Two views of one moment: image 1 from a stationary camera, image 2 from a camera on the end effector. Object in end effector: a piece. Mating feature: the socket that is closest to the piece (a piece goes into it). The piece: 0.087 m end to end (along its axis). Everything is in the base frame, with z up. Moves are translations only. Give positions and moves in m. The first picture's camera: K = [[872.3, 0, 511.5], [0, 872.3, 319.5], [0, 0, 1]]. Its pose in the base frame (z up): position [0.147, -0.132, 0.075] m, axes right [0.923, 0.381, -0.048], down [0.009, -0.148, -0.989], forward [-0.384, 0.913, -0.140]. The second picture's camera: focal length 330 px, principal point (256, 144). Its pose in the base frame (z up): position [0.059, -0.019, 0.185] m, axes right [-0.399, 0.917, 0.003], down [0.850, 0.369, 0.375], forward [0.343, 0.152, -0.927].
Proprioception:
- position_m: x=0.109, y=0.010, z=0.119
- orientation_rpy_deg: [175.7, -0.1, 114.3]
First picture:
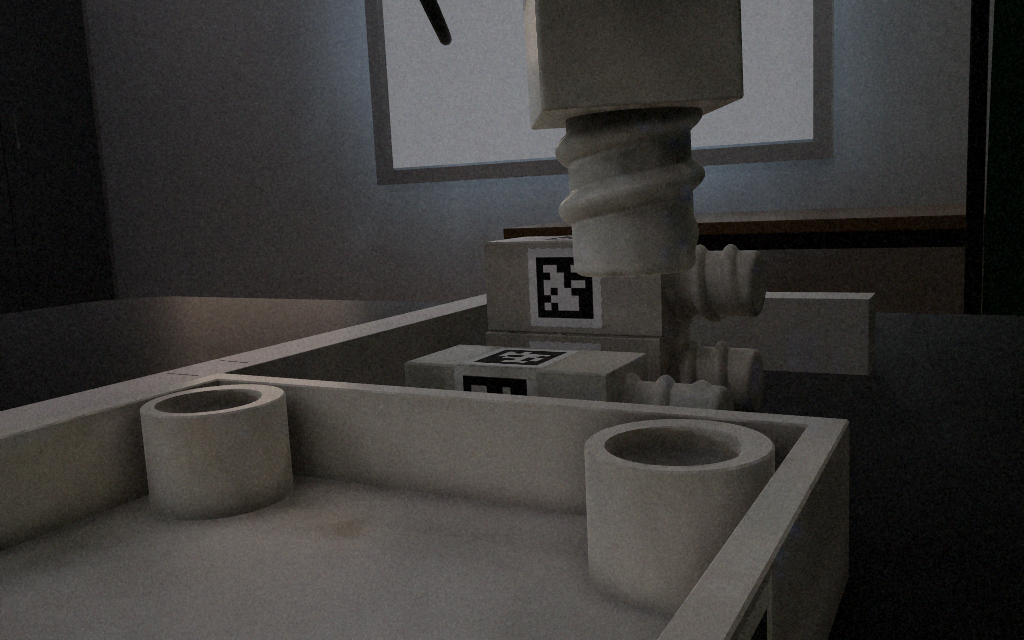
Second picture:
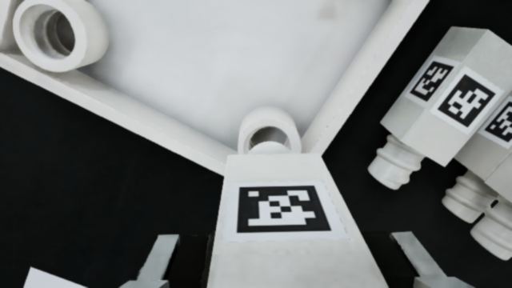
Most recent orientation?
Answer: [175.7, -0.1, 114.3]

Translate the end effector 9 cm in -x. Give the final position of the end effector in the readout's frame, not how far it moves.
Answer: x=0.019, y=0.010, z=0.119
